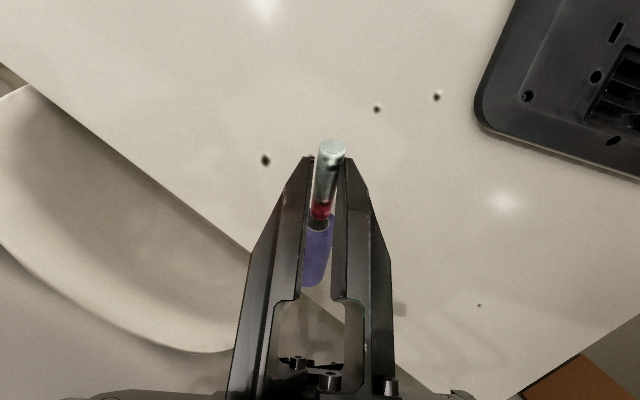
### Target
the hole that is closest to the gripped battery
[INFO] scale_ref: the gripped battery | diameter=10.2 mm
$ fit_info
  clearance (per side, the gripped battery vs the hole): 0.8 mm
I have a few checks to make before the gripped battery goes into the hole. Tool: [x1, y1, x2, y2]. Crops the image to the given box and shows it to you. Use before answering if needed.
[260, 120, 380, 240]
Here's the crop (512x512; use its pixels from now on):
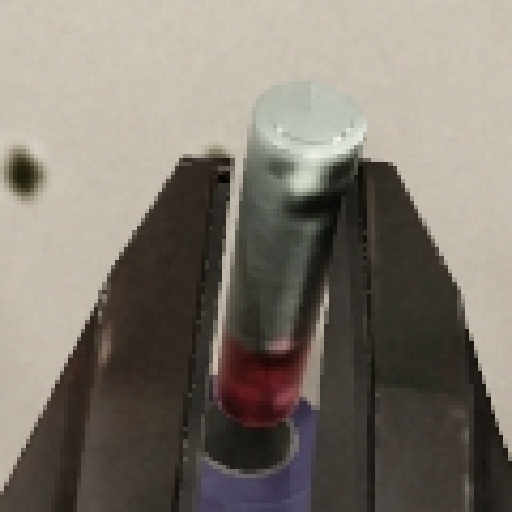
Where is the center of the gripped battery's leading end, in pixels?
(255, 398)
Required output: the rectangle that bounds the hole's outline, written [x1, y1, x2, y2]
[196, 400, 292, 471]
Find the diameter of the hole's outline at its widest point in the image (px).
97
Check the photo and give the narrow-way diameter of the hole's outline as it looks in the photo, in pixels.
71
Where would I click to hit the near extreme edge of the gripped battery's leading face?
(248, 433)
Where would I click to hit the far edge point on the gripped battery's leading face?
(261, 366)
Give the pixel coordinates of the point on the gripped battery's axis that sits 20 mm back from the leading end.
(276, 293)
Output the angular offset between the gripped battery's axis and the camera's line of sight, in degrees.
35
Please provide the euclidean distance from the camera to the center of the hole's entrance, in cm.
12.8 cm
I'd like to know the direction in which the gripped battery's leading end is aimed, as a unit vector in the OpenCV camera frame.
[-0.11, 0.60, 0.79]
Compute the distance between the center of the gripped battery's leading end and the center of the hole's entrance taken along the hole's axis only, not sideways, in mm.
5
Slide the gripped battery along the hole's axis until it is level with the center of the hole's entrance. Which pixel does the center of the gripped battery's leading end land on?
(249, 425)
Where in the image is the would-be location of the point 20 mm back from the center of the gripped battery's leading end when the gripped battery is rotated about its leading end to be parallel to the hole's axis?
(281, 270)
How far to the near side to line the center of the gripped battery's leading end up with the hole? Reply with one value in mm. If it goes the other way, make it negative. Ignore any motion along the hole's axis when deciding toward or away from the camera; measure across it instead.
2
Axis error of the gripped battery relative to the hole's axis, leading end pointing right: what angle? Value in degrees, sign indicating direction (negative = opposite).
0
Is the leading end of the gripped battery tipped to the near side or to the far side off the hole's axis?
far side
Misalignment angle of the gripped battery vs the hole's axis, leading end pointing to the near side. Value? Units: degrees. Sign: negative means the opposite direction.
-11
